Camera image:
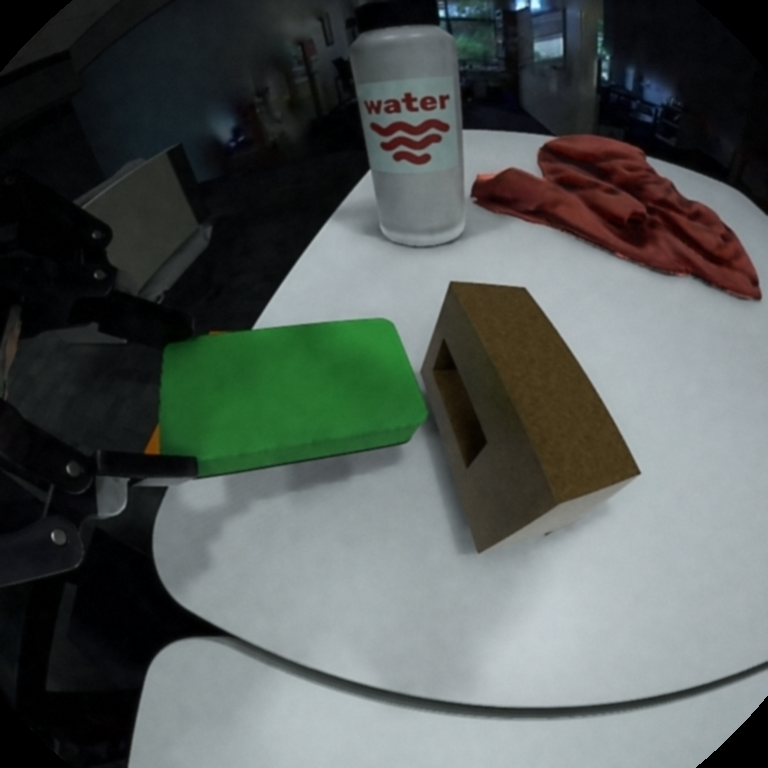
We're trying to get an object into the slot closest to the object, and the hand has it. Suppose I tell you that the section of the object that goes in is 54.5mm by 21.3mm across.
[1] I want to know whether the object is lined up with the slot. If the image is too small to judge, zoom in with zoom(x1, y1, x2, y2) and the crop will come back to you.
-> zoom(130, 160, 570, 600)
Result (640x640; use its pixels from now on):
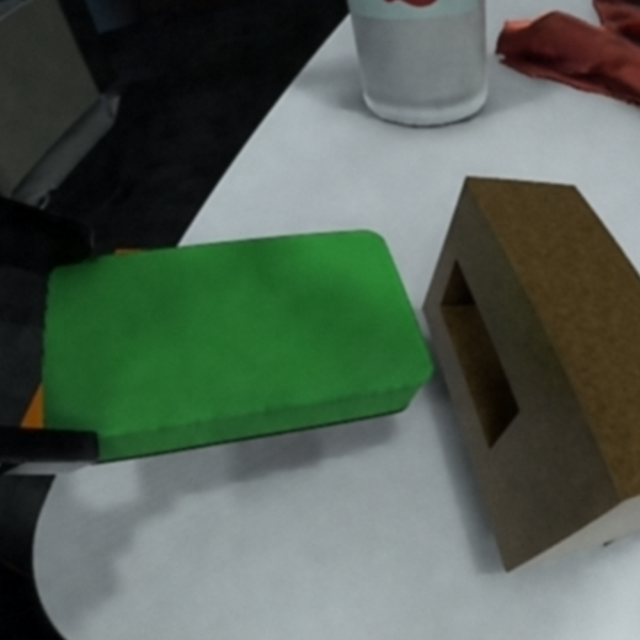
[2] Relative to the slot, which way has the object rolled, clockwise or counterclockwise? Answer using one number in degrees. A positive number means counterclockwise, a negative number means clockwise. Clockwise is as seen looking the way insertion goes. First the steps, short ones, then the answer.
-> Across its leading end, its midline runs from (376, 254) to (425, 387)
Matched to the slot, that would run from (374, 262) to (428, 381)
So it's rolled about 8° clockwise
=> -8
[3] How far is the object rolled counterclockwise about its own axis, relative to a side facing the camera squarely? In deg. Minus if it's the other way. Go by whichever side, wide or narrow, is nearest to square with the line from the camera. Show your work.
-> Across its leading end, its midline runs from (376, 254) to (425, 387)
Square to the camera, that would run from (388, 238) to (409, 395)
So it's rolled about 30° counterclockwise
=> 30
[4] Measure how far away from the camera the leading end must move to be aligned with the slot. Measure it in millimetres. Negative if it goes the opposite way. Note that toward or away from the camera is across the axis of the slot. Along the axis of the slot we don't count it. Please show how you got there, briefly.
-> Leading end at (399, 316), slot at (473, 349)
Gap along the axis ≈ 18.5 mm
Pushed straight in, it lands at (454, 313)
Its miss has a component of 17.0 px away from the camera
Scale that way ≈ 1.34 px/mm
Offset = 17.0 / 1.34 = 12.7 mm
=> -12.7
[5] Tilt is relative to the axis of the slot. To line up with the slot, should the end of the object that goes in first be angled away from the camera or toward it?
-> toward
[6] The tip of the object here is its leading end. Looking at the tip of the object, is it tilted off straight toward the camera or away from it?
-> Away
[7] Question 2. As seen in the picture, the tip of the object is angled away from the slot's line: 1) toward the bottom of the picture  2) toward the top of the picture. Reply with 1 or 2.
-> 2
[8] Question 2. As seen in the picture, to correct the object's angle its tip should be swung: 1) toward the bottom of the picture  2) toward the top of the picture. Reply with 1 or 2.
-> 1
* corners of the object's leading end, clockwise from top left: (384, 234), (437, 371), (414, 402), (369, 274)
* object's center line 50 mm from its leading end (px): (235, 338)
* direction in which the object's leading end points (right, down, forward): [0.93, -0.13, 0.33]
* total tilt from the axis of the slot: 7°
